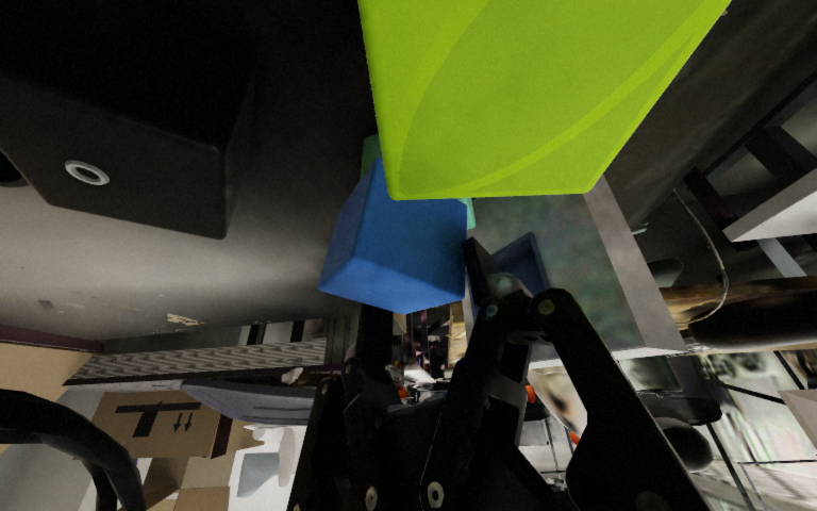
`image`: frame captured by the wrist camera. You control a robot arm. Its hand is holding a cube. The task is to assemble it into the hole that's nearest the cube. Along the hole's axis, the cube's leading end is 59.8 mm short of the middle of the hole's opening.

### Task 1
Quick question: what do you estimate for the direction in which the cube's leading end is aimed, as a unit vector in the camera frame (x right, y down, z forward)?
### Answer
[0.85, 0.33, 0.41]

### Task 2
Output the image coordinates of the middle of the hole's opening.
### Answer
(503, 294)

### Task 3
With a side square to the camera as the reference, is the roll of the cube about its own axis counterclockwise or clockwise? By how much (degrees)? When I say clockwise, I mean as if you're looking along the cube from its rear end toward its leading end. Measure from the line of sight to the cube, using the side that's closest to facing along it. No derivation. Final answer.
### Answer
counterclockwise, 28°

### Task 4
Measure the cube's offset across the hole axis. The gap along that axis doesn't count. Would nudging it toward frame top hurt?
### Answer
Yes

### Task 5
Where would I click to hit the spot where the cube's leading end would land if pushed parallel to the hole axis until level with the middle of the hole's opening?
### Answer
(508, 279)

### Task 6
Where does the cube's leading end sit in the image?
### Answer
(434, 263)

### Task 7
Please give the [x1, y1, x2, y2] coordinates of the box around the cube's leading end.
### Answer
[403, 203, 470, 315]

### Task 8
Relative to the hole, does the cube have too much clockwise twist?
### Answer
Yes.

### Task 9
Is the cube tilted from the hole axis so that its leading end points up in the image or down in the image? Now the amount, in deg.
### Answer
down, 8°

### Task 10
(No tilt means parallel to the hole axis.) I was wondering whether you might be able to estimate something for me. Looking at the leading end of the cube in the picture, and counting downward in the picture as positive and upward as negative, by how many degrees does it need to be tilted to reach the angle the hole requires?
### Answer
-8°

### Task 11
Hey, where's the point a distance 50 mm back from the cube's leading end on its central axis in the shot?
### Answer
(357, 233)

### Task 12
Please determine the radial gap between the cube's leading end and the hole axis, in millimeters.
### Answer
11 mm
